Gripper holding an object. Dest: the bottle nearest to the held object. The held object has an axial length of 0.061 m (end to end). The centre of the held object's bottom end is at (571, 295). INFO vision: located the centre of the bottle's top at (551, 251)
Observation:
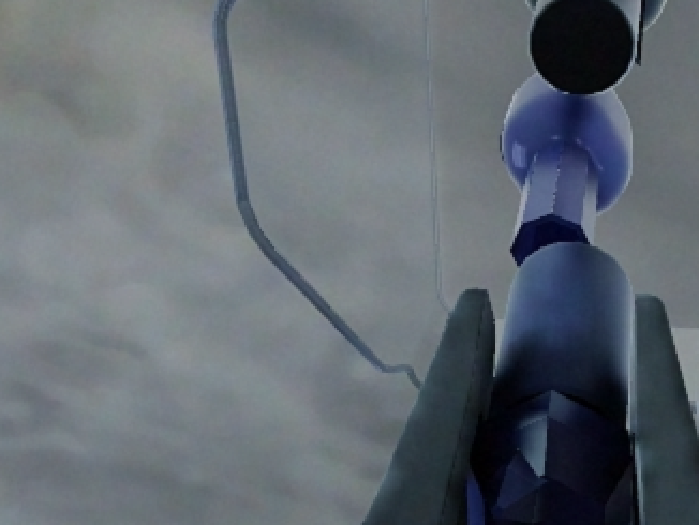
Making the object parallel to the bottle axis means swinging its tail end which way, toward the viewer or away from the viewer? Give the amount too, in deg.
1° away
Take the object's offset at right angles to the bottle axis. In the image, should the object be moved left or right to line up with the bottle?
Left
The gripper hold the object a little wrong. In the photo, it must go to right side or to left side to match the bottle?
Left side
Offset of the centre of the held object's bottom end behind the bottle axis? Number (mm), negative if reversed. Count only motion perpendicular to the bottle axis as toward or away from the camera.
-4.9
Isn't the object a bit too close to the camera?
Yes
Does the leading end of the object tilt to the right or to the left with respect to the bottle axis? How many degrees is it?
0°
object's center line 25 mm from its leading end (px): (561, 381)
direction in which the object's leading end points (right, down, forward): [0.06, -0.37, 0.93]
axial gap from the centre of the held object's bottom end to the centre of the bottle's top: 23.5 mm
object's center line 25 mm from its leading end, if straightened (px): (560, 384)
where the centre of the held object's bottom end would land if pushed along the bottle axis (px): (579, 232)
